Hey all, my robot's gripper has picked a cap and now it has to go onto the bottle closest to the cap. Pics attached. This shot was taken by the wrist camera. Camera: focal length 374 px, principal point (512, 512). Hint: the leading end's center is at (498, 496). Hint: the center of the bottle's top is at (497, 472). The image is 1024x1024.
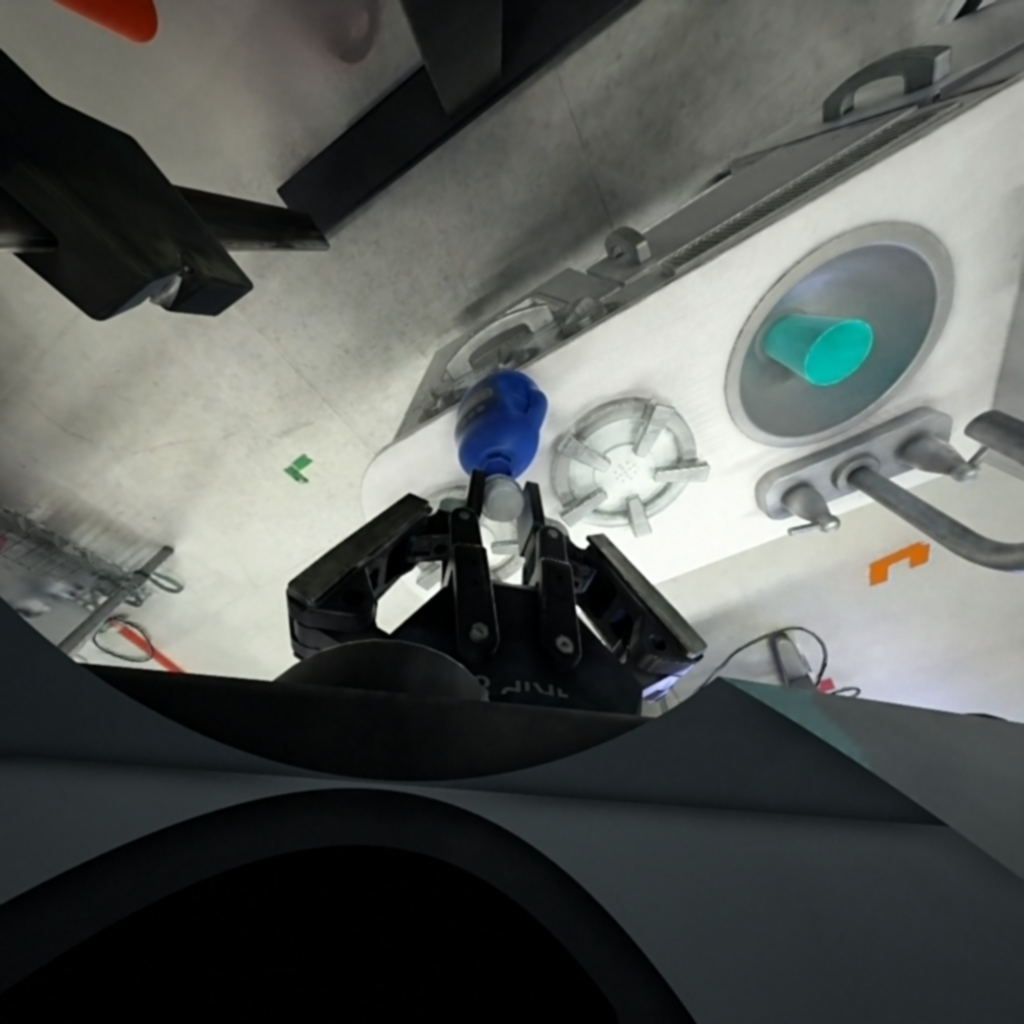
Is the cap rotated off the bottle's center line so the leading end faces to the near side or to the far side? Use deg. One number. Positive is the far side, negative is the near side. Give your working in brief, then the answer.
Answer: Leading end at (498, 496)
20 mm back along its center line: (503, 502)
If it were straight, that would be at (499, 519)
The difference has a component of 14.3 px to the near side
At about 1.64 px/mm, that's 14.3 / 1.64 = 8.7 mm
Its back end leans asin(8.7 / 20) = 26° that way, so its leading end points to the far side
Final answer: 26
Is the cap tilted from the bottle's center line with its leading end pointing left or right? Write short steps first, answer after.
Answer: Leading end at (498, 496)
20 mm back along its center line: (503, 502)
If it were straight, that would be at (499, 519)
The difference has a component of 5.0 px right
At about 2.03 px/mm, that's 5.0 / 2.03 = 2.5 mm
Its back end leans asin(2.5 / 20) = 7° that way, so its leading end points left
Final answer: left
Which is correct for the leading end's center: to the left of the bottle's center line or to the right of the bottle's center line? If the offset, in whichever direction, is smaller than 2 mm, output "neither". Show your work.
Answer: Leading end at (498, 496), bottle at (497, 472)
Gap along the axis ≈ 26.6 mm
Pushed straight on, it lands at (498, 472)
Its miss has a component of 0.7 px right
Scale that way ≈ 1.67 px/mm
Offset = 0.7 / 1.67 = 0.4 mm
Final answer: neither
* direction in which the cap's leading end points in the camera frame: [-0.16, -0.17, 0.97]
